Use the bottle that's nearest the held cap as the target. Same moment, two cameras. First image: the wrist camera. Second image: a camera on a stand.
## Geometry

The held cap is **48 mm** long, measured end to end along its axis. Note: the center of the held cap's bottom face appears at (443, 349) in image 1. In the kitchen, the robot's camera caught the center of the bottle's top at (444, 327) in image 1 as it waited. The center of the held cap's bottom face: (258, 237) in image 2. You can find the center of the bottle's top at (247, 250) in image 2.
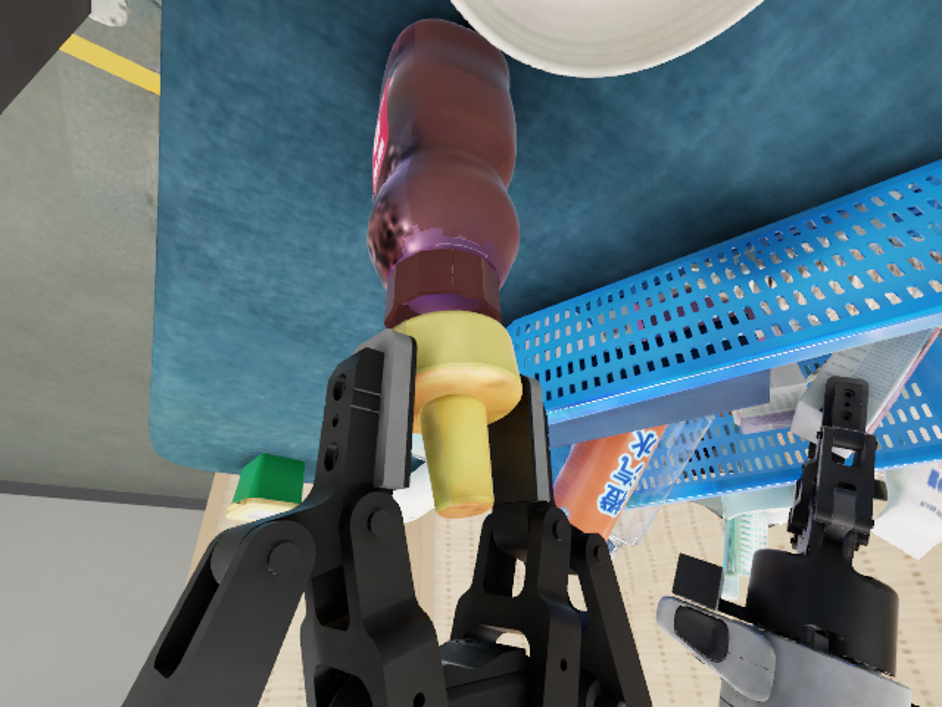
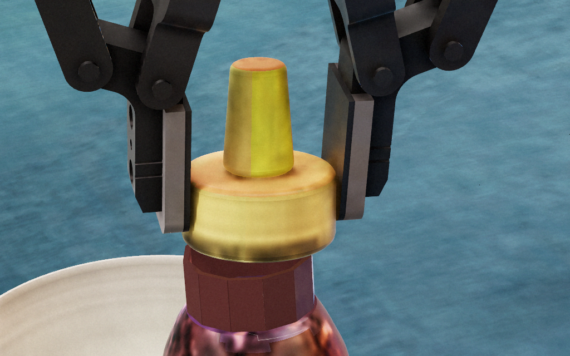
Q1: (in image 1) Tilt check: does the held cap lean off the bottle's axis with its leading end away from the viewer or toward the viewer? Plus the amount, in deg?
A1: Away, 0.7°
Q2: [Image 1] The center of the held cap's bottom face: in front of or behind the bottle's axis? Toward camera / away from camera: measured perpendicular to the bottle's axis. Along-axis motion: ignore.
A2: Behind
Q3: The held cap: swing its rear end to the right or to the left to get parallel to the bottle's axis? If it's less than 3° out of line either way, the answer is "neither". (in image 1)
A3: Left
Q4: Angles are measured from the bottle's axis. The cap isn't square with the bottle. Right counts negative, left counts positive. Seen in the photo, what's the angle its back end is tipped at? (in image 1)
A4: -6.4°
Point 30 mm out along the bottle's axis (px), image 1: (444, 420)
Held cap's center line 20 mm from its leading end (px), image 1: (451, 409)
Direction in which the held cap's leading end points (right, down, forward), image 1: [-0.14, -0.84, 0.53]
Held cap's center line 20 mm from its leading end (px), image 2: (258, 166)
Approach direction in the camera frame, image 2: [0.06, 0.91, 0.40]
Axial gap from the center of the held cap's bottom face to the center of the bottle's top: 5.1 mm
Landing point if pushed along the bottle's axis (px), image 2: (259, 254)
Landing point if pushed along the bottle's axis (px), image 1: (443, 336)
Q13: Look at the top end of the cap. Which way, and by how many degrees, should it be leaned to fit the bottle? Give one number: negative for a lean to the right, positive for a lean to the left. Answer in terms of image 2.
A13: +3.7°
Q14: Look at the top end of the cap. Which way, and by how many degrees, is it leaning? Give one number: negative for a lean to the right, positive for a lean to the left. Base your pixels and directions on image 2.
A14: -3.7°
